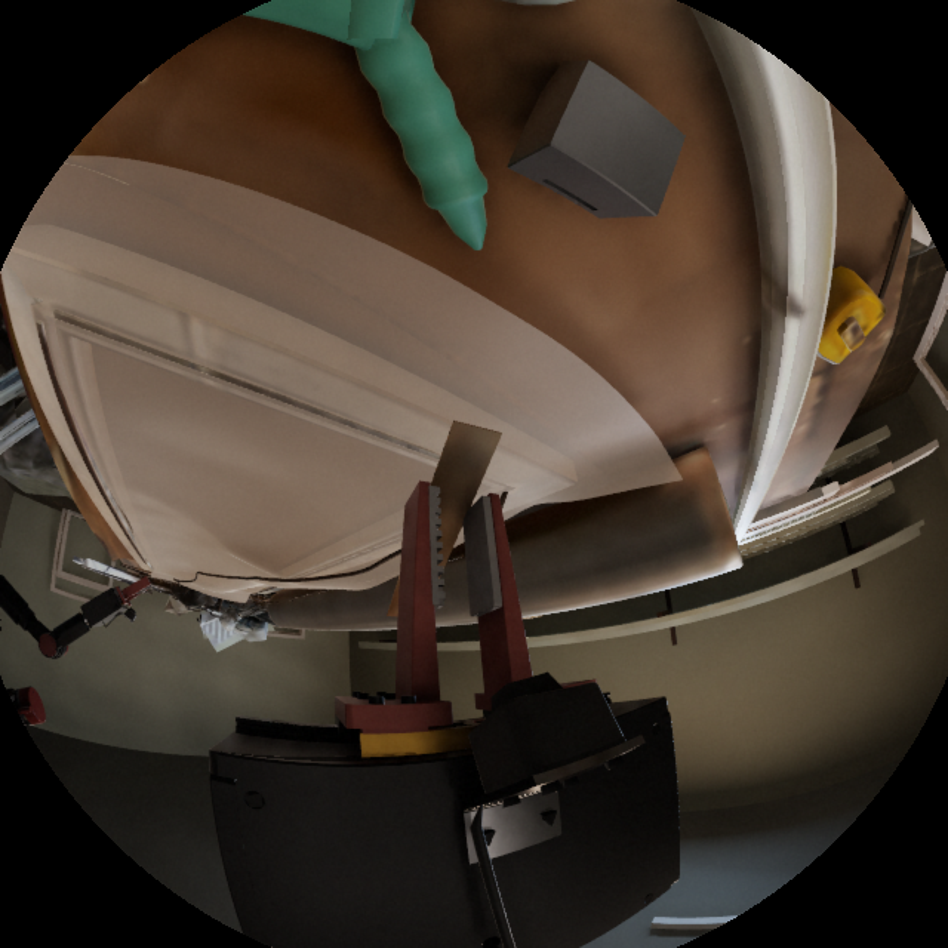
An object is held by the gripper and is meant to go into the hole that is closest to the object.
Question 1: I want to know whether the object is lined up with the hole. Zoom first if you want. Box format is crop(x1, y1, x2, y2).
crop(370, 60, 840, 530)
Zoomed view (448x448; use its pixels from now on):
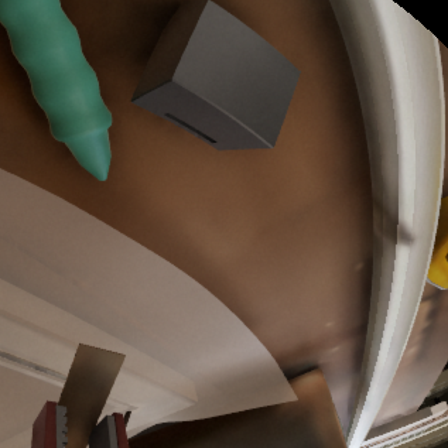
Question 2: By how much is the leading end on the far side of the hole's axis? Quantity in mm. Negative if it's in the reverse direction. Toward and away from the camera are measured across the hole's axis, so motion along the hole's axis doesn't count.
0.5
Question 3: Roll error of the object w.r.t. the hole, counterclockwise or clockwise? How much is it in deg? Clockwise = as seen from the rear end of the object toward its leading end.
counterclockwise, 3 deg
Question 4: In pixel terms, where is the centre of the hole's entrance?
(191, 128)
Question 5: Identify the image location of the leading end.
(103, 349)
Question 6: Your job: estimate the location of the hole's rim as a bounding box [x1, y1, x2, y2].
[163, 112, 217, 143]
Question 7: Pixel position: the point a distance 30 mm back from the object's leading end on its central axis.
(76, 417)
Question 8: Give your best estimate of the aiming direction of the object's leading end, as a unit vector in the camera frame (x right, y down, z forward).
[0.35, -0.83, -0.43]
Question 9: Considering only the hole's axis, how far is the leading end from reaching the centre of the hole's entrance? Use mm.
83.6 mm
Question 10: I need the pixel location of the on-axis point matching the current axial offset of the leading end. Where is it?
(102, 349)
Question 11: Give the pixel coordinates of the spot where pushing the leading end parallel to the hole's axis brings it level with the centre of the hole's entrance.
(191, 128)
